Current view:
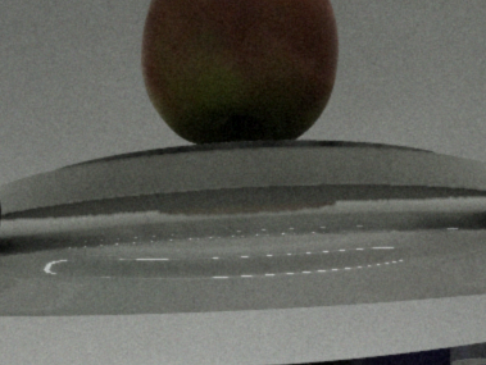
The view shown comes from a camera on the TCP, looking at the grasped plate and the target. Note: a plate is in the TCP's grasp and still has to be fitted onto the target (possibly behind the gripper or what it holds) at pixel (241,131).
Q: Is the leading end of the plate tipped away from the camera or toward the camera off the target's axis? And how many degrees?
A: Toward, 11°
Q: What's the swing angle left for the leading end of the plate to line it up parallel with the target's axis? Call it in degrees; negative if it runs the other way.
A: 0
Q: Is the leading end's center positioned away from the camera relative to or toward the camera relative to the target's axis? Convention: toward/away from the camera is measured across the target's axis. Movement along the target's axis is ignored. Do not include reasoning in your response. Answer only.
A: Toward
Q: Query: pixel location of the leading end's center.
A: [244, 194]
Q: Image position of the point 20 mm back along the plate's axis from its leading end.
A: [247, 256]
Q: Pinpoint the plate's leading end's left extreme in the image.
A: [22, 205]
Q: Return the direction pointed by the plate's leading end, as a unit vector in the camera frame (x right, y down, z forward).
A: [-0.05, -1.00, 0.09]
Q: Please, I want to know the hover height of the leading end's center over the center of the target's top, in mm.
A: 26 mm
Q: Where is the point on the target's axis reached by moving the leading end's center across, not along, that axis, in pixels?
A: [244, 203]
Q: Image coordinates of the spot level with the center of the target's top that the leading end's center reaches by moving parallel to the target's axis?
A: [240, 121]
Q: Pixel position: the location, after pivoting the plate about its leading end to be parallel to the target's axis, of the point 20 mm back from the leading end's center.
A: [247, 254]
